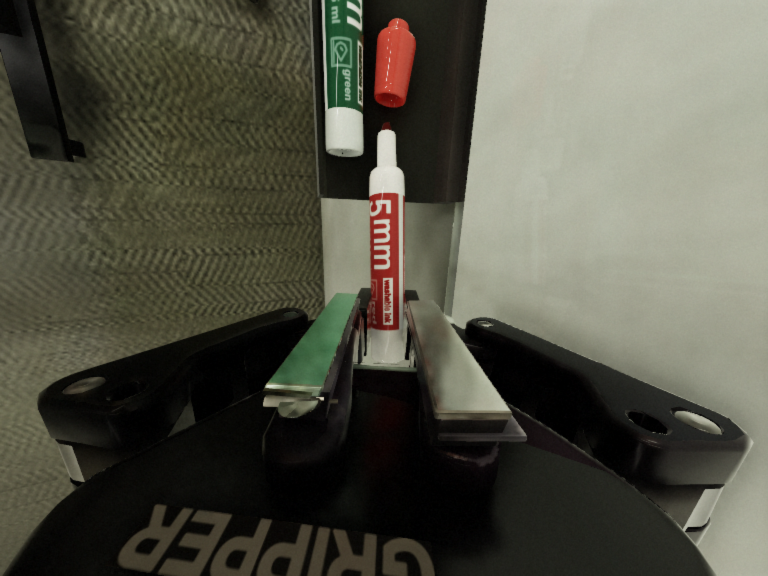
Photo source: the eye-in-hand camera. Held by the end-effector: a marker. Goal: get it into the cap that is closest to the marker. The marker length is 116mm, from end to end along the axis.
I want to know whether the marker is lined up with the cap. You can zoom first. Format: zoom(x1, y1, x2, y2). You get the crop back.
zoom(340, 70, 470, 200)
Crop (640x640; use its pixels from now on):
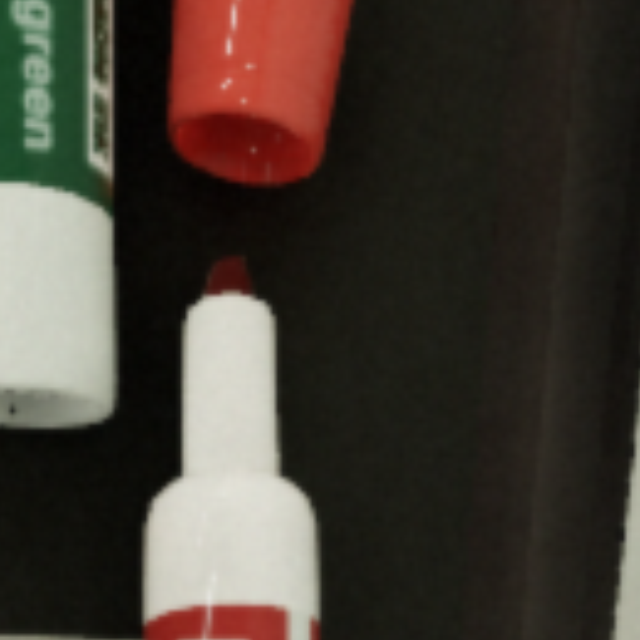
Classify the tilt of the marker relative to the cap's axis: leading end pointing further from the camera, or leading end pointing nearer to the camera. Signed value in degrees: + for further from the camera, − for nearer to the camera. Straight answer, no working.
10
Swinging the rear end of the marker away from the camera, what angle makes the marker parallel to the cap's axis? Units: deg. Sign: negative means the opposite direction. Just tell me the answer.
10
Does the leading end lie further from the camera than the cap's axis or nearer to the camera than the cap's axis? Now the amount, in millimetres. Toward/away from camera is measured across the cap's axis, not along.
4.9 mm nearer
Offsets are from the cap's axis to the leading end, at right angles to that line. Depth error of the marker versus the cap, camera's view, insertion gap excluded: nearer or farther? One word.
nearer
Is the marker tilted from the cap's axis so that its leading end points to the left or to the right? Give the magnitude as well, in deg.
8° left
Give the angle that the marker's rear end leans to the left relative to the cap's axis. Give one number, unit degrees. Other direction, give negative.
-8
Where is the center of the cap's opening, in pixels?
(244, 149)
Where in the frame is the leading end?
(228, 261)
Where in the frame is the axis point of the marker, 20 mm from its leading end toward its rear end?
(230, 473)
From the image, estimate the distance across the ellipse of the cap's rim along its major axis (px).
136
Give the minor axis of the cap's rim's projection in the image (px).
65
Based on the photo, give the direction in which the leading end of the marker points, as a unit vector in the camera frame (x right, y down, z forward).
[-0.01, -1.00, -0.09]
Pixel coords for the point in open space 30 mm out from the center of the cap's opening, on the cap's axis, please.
(204, 475)
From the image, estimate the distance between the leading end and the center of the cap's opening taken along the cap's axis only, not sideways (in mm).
11.6
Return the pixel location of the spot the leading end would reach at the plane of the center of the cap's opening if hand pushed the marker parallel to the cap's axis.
(245, 125)
